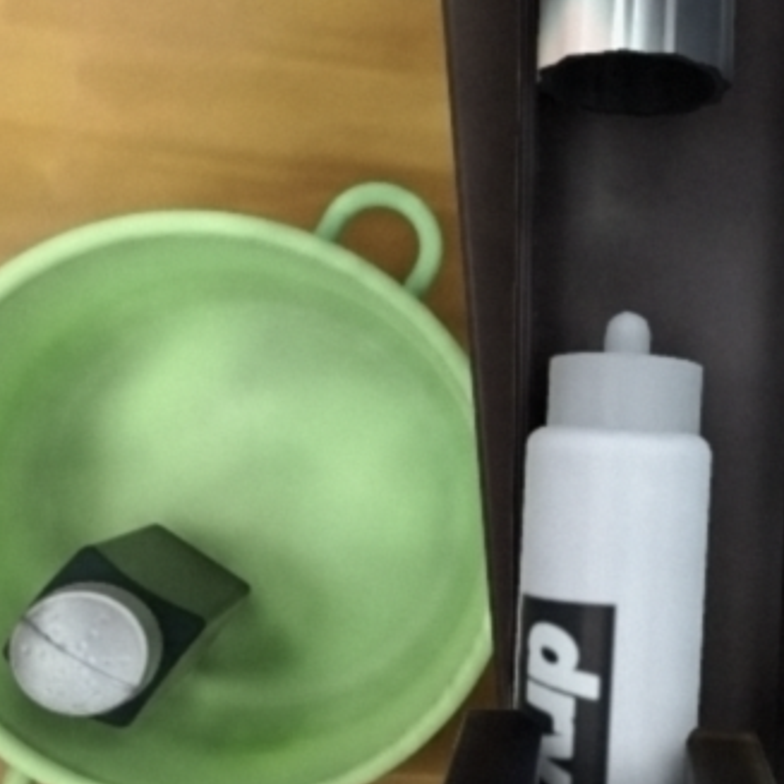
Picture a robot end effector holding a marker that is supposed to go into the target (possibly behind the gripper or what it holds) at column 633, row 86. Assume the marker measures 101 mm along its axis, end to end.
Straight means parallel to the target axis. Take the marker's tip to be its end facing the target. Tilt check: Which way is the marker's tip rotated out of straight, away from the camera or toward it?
The tip is rotated 5° away from the camera.

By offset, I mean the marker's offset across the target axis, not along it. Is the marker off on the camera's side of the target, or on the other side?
the camera's side

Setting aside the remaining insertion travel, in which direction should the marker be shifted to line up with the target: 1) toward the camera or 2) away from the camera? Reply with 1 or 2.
2

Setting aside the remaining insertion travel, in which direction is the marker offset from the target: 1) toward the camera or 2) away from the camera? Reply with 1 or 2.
1
